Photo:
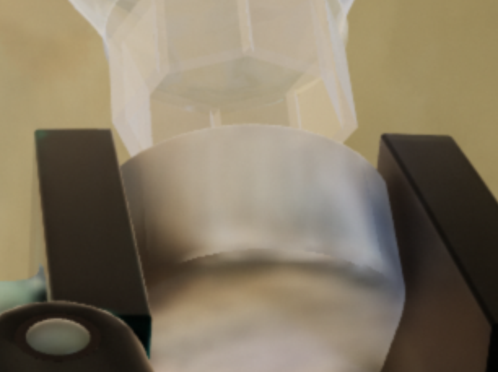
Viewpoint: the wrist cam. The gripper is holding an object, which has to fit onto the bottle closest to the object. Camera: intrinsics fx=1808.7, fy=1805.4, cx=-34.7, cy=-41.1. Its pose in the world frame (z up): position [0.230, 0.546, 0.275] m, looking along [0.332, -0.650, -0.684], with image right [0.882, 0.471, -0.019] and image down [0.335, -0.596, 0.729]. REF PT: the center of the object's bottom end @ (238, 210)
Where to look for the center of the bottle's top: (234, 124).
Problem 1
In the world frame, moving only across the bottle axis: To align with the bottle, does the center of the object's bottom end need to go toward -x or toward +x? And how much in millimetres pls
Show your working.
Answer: Move to the right ≈ 0.4 mm, along [0.79, 0.61, 0.00]
Move further from the camera ≈ -4.4 mm, along [0.61, -0.79, 0.00]
x: 0.4 × 0.79 + -4.4 × 0.61 = -2.4 mm
Answer: -x, 2.4 mm

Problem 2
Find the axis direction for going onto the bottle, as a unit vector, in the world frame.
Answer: [0.00, 0.00, -1.00]

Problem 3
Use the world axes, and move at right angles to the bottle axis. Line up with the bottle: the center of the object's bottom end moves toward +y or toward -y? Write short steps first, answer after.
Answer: Move to the right ≈ 0.4 mm, along [0.79, 0.61, 0.00]
Move further from the camera ≈ -4.4 mm, along [0.61, -0.79, 0.00]
y: 0.4 × 0.61 + -4.4 × -0.79 = 3.7 mm
Answer: +y

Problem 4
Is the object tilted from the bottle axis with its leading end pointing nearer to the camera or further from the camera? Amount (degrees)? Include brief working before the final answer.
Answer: Leading end at (238, 210)
10 mm back along its center line: (248, 301)
If it were straight, that would be at (247, 301)
The difference has a component of 0.1 px nearer to the camera
At about 6.01 px/mm, that's 0.1 / 6.01 = 0.0 mm
Its tail end leans asin(0.0 / 10) = 0° that way
Answer: 0°

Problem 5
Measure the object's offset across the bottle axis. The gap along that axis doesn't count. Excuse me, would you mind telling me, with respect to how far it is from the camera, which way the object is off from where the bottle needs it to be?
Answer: Too far from the camera

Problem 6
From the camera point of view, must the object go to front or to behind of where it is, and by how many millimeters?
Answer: To front, 4.4 mm

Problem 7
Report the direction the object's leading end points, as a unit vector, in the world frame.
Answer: [-0.01, -0.01, -1.00]
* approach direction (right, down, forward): [0.02, -0.73, 0.68]
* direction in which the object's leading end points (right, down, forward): [0.01, -0.73, 0.69]
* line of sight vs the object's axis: 55°
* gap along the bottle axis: 6.7 mm
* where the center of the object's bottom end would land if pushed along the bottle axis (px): (232, 153)
